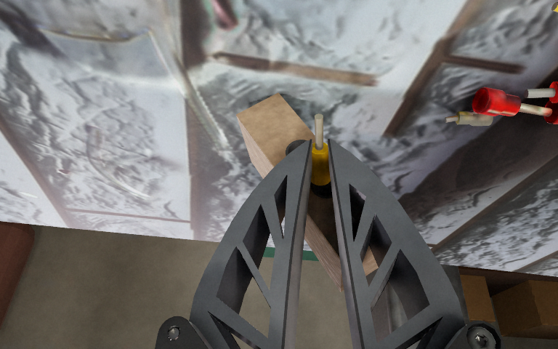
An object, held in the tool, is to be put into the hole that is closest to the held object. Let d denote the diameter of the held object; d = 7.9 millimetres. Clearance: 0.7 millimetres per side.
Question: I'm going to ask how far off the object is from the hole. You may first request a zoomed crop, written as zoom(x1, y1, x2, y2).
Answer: zoom(270, 110, 390, 230)
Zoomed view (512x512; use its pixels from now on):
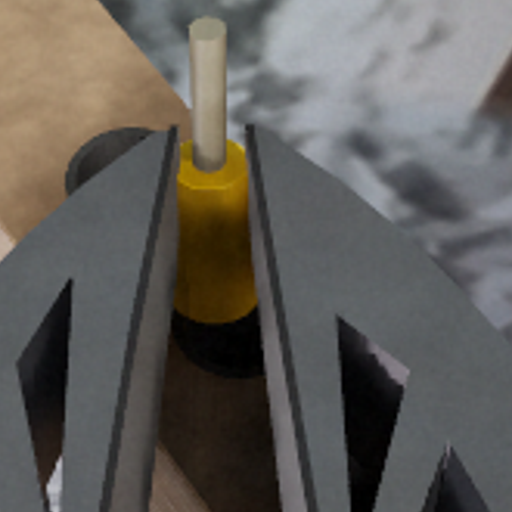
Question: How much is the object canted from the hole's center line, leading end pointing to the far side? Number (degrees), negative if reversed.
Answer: -9
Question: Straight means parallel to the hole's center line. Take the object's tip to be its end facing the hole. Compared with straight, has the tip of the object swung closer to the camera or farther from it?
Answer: closer
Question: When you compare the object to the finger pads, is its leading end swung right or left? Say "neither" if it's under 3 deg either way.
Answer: neither
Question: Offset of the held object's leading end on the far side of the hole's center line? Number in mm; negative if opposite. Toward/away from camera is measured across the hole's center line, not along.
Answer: 2
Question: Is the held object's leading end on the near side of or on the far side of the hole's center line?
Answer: Far side
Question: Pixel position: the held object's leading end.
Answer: (215, 288)
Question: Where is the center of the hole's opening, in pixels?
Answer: (239, 318)
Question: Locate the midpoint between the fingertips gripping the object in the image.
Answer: (212, 217)
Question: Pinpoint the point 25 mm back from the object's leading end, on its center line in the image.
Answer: (204, 54)
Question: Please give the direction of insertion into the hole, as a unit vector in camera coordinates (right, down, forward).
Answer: [0.12, 0.53, 0.84]
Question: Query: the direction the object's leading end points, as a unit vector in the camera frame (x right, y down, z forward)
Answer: [0.11, 0.66, 0.74]
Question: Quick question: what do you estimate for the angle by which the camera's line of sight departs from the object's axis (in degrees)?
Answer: 41 deg
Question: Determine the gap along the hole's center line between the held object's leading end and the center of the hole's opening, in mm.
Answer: 2 mm
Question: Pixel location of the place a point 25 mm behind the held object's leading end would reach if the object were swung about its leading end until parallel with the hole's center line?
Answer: (202, 97)
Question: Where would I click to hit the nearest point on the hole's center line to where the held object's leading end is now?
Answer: (239, 303)
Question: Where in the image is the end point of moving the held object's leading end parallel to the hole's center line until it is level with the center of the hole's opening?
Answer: (216, 303)
